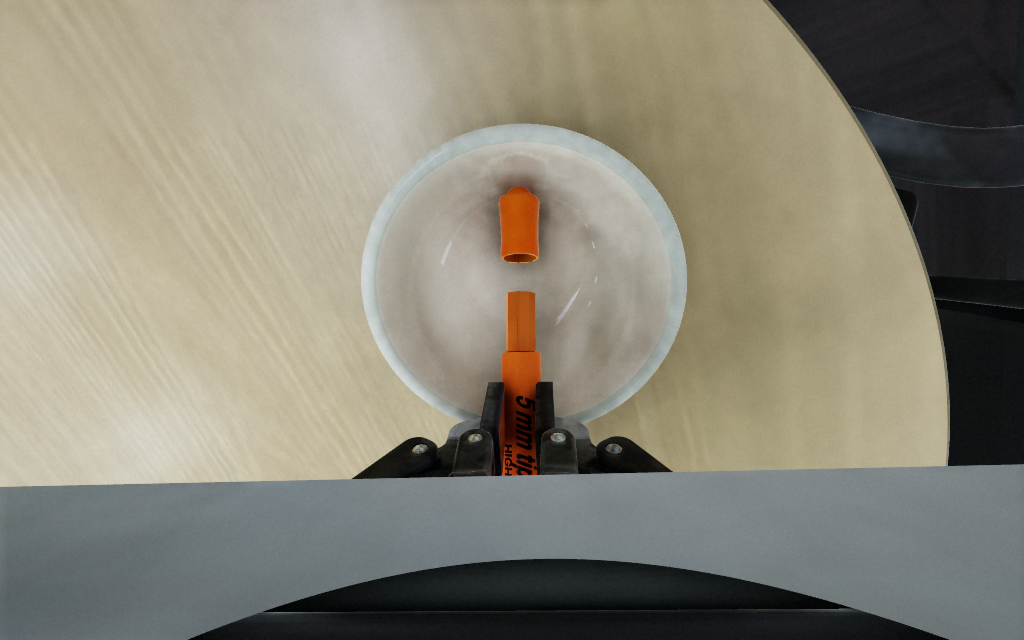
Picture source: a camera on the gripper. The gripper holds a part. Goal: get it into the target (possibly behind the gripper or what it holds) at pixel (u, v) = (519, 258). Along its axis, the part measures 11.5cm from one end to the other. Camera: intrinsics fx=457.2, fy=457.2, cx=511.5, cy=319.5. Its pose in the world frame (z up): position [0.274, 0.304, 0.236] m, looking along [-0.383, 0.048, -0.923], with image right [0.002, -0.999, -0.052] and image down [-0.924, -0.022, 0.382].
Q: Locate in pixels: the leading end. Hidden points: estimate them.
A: x=520, y=293

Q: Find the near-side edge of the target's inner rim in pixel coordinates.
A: x=519, y=253

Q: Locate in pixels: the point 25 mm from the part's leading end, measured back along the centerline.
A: x=520, y=348

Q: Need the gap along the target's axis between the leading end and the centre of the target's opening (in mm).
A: 16

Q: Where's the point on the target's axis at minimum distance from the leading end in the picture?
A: x=520, y=293

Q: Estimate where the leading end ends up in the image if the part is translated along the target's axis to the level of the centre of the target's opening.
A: x=520, y=259

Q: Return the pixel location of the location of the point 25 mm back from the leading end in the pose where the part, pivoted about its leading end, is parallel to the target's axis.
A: x=521, y=348

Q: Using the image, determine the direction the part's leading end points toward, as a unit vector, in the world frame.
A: [0.86, 0.03, -0.50]

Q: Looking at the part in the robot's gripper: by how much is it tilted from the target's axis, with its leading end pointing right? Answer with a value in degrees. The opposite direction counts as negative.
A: 0

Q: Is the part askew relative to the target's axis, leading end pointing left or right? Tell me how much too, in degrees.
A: 0°

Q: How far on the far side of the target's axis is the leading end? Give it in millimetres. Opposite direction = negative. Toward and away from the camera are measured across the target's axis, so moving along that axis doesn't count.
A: 2

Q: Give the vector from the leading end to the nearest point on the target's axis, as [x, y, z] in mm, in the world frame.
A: [1.0, 0.0, 1.6]

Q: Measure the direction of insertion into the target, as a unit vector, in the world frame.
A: [0.86, 0.04, -0.50]

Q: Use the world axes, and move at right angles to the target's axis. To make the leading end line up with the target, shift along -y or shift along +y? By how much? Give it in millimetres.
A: 0 mm
